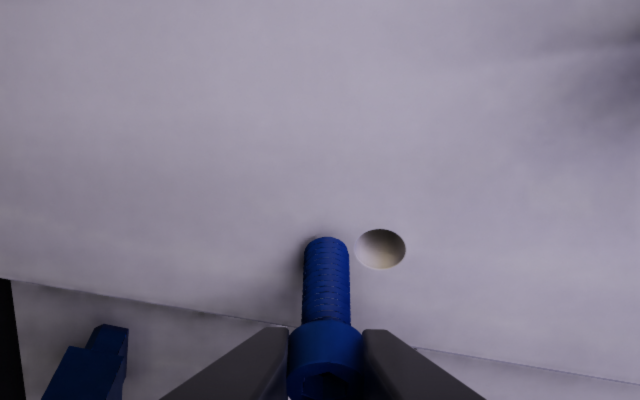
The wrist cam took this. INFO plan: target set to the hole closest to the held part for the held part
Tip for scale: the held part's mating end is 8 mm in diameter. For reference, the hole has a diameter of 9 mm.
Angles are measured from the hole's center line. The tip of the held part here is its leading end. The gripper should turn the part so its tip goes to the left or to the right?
So the tip goes to the right.

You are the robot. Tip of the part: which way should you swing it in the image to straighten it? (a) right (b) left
a

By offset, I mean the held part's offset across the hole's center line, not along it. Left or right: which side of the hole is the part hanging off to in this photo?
left

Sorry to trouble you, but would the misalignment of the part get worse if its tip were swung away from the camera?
No

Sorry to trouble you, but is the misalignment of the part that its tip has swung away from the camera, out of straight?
No

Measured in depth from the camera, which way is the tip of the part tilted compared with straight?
Toward the camera
